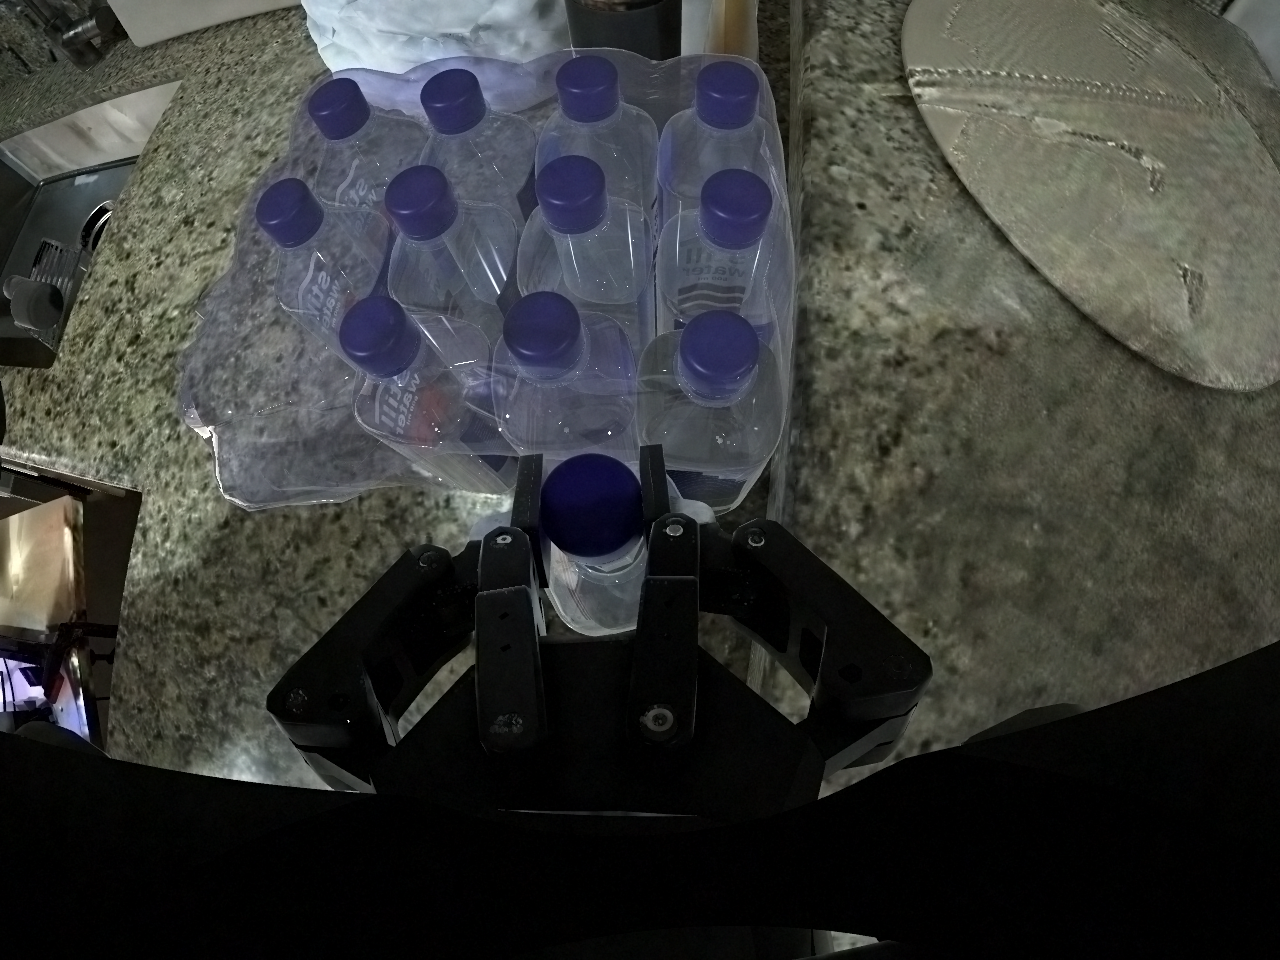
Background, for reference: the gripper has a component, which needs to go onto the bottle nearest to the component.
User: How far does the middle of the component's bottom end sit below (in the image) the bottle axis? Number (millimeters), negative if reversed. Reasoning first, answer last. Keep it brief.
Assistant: Lower end at x=597, y=517, bottle at x=603, y=530
Gap along the axis ≈ 12.9 mm
Pushed straight on, it lands at x=601, y=523
Its miss has a component of 7.0 px toward the top of the picture
Scale that way ≈ 3.13 px/mm
Offset = 7.0 / 3.13 = 2.2 mm
Final answer: -2.2
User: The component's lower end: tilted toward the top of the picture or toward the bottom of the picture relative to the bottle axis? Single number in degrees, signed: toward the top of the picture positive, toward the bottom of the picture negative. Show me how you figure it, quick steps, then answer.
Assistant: Lower end at x=597, y=517
20 mm back along its center line: x=589, y=501
If it were straight, that would be at x=590, y=506
The difference has a component of 4.7 px toward the top of the picture
At about 3.69 px/mm, that's 4.7 / 3.69 = 1.3 mm
Its back end leans asin(1.3 / 20) = 4° that way, so its lower end points toward the bottom of the picture
Final answer: -4
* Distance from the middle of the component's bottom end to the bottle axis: 2.4 mm
